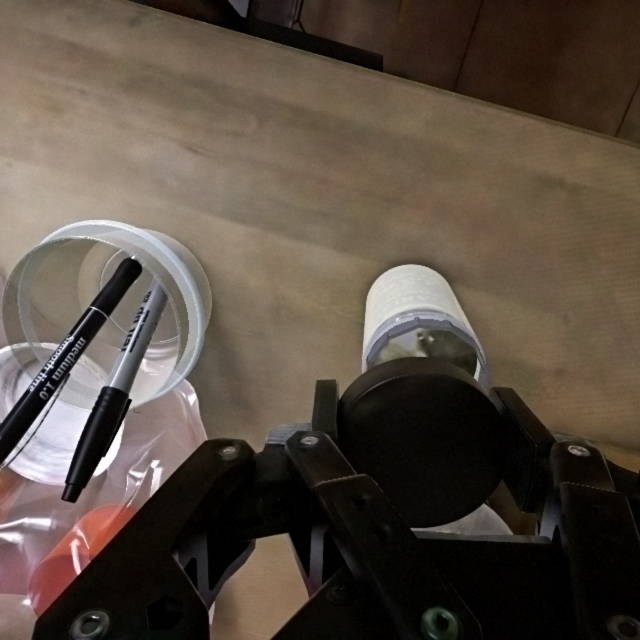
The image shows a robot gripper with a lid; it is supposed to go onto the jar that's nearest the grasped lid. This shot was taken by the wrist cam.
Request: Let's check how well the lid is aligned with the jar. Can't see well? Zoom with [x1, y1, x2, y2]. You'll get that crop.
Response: [310, 270, 600, 560]
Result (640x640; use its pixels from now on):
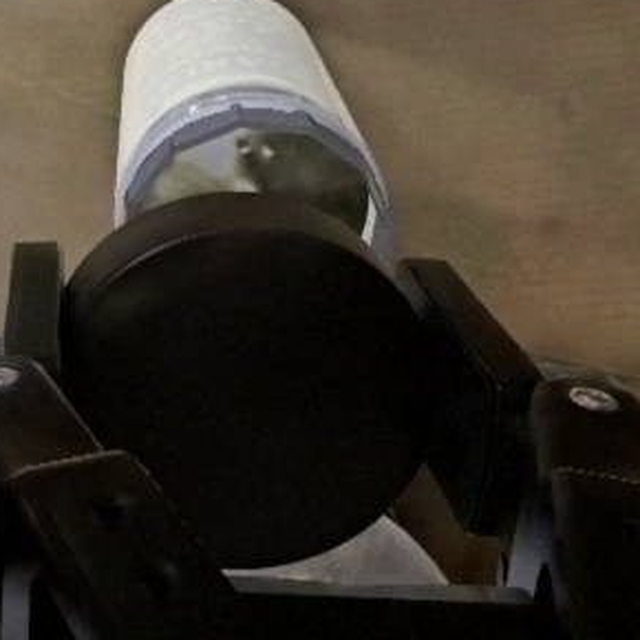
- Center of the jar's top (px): (257, 249)
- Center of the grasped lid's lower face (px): (228, 358)
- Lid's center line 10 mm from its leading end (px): (241, 394)
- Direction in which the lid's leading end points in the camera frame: [0.02, -0.28, 0.96]
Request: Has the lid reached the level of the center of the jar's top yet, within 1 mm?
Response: No
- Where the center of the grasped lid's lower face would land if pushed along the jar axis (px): (212, 263)
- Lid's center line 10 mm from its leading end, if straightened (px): (235, 395)
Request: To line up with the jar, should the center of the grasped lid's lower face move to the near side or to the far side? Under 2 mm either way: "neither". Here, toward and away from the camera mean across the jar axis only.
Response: neither
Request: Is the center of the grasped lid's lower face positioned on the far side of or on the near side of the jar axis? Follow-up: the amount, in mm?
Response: Far side, 1.0 mm
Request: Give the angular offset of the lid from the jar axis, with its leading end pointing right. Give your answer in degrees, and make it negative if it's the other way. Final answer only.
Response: -4
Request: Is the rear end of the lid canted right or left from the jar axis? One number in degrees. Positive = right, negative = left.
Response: 4
